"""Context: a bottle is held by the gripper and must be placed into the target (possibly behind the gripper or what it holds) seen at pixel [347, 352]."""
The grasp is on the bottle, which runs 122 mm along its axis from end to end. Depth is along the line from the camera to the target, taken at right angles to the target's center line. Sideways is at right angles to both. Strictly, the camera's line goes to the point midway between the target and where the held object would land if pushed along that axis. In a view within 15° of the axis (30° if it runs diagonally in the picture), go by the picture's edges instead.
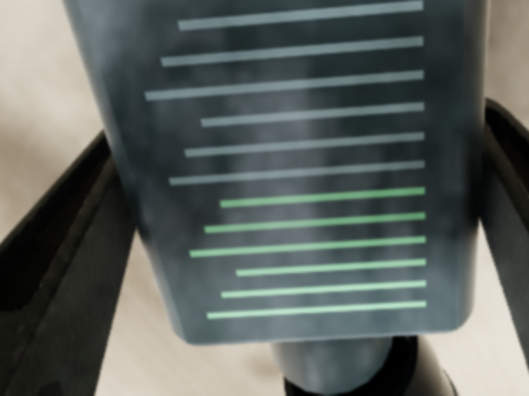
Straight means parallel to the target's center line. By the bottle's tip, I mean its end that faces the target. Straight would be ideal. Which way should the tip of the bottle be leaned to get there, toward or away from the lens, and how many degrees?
Toward the lens, 14°
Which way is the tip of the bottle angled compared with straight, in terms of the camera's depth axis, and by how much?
Away from the camera, 14°
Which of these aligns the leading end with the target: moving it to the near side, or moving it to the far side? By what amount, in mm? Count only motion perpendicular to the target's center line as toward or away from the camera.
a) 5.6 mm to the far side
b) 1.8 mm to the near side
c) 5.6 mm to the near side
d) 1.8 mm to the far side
b
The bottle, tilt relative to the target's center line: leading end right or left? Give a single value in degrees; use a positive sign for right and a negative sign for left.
-17
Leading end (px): (329, 325)
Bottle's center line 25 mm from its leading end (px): (319, 255)
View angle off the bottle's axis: 33°
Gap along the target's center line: 8.6 mm
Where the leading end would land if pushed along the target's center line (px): (344, 346)
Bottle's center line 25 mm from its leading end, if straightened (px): (280, 258)
